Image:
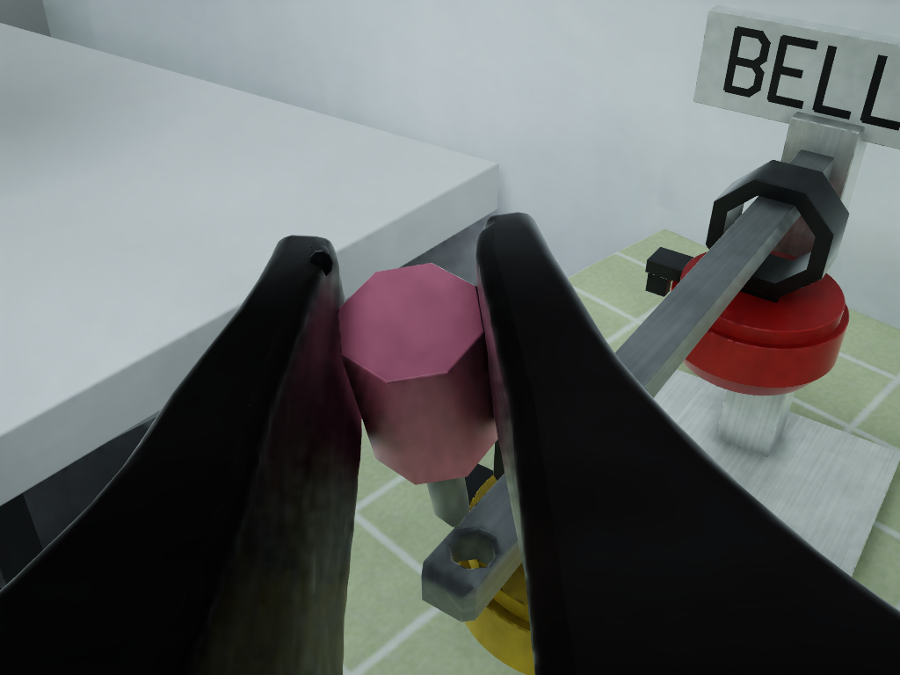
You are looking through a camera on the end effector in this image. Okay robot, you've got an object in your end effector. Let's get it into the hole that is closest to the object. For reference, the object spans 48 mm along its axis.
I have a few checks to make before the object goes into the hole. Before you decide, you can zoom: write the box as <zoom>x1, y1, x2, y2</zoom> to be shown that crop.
<zoom>290, 330, 590, 630</zoom>
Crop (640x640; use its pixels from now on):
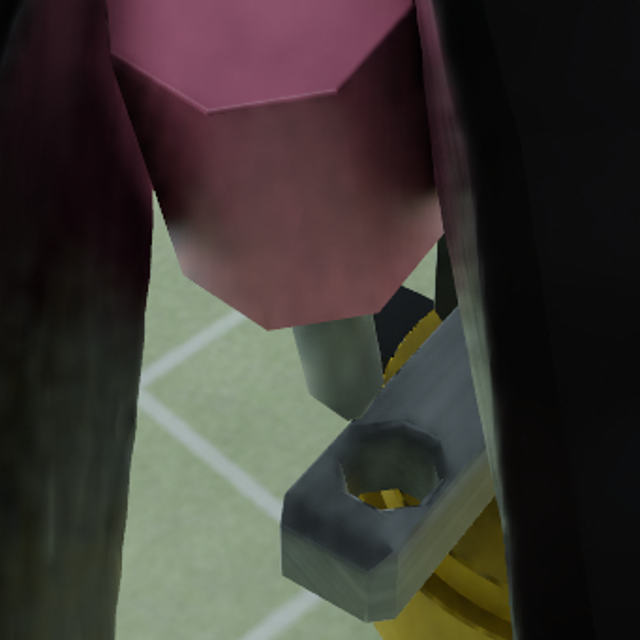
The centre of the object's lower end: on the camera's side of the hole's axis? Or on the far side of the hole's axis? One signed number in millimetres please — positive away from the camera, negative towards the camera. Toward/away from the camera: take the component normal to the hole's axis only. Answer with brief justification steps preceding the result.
Bottom at [352, 407], hole at [390, 464]
Gap along the axis ≈ 2.2 mm
Pushed straight in, it lands at [351, 429]
Its miss has a component of 34.0 px away from the camera
Scale that way ≈ 11.08 px/mm
Offset = 34.0 / 11.08 = 3.1 mm
So: +3.1
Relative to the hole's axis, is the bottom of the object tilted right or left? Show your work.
Bottom at [352, 407]
30 mm back along its center line: [299, 173]
If it were straight, that would be at [359, 53]
The difference has a component of 53.4 px left
At about 17.34 px/mm, that's 53.4 / 17.34 = 3.1 mm
Its back end leans asin(3.1 / 30) = 6° that way, so its bottom points right
So: Right
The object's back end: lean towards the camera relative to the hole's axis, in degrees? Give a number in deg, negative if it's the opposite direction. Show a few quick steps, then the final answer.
If it were straight, the object would be seen about 43° from end-on
It's seen about 26° from end-on
Its back end leans 43 - 26 = 17° towards the camera, so its bottom points away from the camera
So: +17
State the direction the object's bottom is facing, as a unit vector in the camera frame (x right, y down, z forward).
[0.10, 0.60, 0.80]
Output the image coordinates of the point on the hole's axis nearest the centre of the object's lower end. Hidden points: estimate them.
[390, 442]
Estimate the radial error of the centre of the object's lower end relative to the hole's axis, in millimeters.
4.1
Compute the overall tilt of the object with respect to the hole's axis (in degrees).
19
